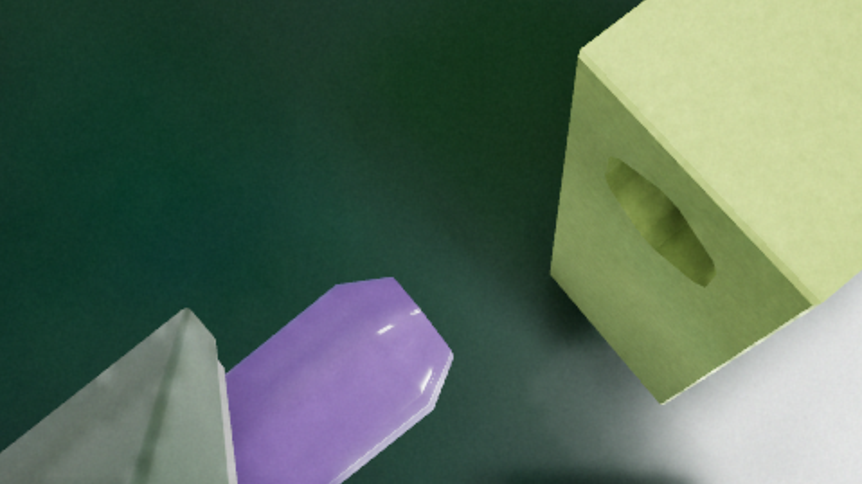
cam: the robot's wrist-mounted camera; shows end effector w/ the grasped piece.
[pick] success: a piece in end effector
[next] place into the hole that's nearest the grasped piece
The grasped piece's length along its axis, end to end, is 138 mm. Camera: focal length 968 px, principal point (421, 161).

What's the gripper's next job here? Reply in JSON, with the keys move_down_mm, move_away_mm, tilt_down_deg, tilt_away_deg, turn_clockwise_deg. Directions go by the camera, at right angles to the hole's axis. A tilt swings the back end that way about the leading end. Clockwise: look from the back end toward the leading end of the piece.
{"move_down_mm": 7.5, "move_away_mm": 2.2, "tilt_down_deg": -1, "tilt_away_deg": 1, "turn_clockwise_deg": 0}
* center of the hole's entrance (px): (657, 222)
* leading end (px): (423, 316)
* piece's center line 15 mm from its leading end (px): (306, 410)
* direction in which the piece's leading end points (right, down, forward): [0.78, -0.61, 0.14]
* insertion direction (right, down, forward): [0.79, -0.60, 0.13]
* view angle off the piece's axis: 88°
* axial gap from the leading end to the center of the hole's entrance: 26.1 mm
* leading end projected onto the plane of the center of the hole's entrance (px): (616, 164)
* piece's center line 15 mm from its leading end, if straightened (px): (306, 408)
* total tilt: 1°
